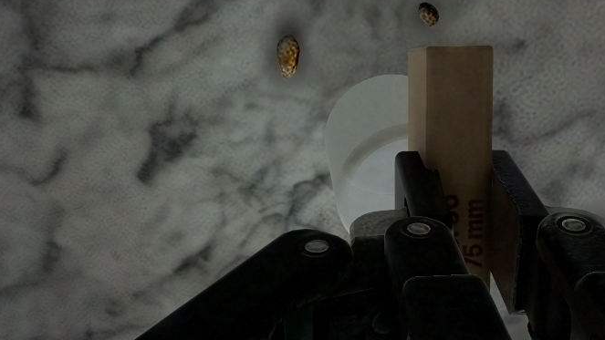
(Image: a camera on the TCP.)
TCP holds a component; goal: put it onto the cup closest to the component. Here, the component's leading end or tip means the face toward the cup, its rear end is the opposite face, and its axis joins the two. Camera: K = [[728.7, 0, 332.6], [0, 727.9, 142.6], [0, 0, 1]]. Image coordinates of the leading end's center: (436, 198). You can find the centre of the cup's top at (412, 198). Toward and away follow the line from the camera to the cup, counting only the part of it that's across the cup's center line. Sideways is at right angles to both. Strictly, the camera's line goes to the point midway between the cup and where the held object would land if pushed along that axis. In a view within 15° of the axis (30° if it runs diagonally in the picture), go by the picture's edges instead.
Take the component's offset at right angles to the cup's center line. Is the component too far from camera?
No

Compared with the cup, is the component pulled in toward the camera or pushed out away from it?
Pulled in

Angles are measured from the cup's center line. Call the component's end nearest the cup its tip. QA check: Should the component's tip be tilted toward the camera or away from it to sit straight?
The tip should be tilted 15.7° toward the camera.

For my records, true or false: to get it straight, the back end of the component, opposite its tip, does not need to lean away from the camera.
False

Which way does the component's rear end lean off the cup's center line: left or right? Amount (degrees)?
6.0° right

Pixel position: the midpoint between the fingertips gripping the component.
(446, 187)

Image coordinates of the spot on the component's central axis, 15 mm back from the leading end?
(449, 210)

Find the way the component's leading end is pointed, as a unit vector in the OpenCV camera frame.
[-0.06, -0.10, 0.99]

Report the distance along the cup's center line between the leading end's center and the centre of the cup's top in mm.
27.6 mm

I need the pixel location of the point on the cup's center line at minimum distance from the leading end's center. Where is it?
(430, 246)

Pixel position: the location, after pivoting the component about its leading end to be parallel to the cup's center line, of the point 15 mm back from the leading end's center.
(449, 227)

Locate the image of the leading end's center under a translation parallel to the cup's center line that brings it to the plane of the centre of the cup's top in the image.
(416, 154)
